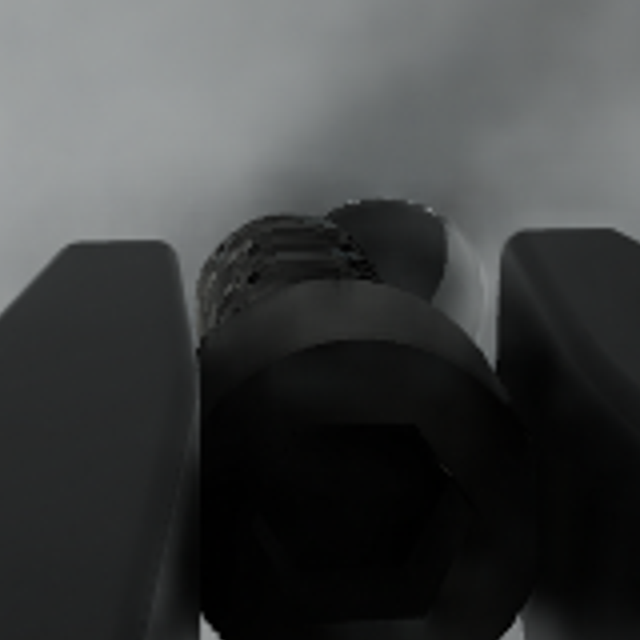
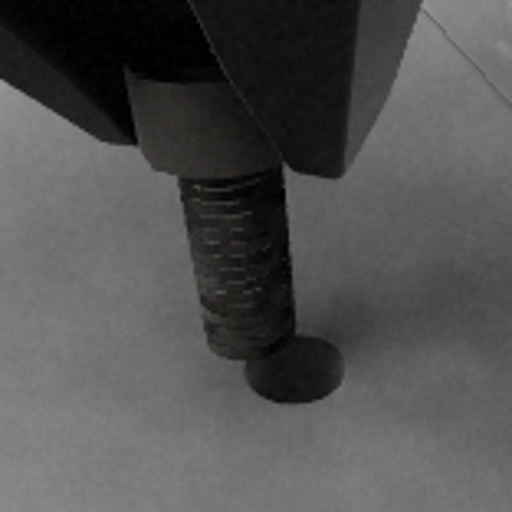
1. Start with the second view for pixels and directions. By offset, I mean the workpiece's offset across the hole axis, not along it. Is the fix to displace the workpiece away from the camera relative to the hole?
No
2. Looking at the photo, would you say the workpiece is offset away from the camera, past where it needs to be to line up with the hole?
Yes
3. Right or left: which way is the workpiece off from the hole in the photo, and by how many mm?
Left, 3.7 mm
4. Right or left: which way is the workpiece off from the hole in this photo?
It's off to the left.
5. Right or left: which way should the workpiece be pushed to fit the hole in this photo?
It should be pushed to the right.
